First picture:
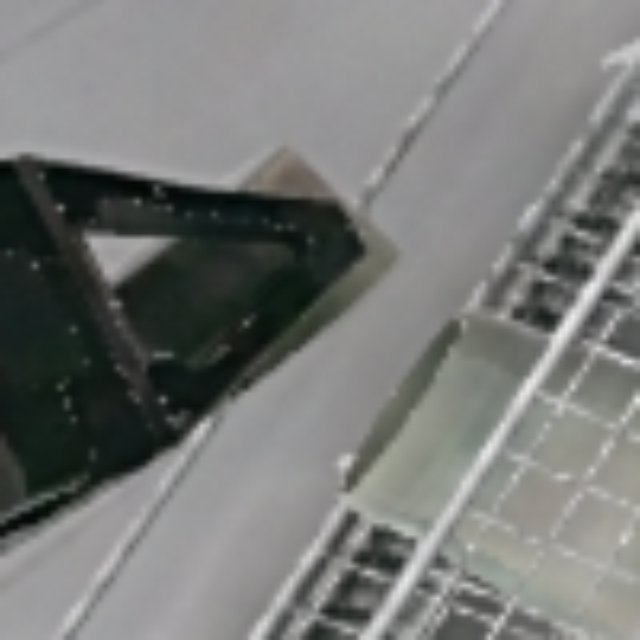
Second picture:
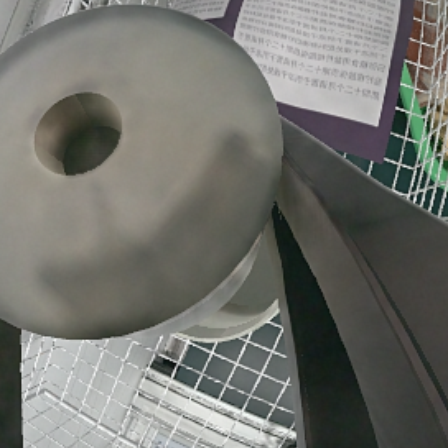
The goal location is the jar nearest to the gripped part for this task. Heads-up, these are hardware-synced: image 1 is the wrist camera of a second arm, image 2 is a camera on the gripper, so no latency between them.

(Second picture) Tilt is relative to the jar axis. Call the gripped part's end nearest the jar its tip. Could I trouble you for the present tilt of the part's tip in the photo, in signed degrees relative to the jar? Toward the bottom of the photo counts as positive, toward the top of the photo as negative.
+14°

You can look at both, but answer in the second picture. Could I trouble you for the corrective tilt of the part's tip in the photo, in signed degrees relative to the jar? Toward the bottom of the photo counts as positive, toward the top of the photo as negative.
-14°

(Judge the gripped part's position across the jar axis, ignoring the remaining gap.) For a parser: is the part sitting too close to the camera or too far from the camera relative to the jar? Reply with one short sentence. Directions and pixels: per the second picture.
It is too far from the camera.

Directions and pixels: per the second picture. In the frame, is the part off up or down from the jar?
up

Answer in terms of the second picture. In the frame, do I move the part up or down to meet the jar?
down

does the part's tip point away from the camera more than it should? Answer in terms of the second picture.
yes
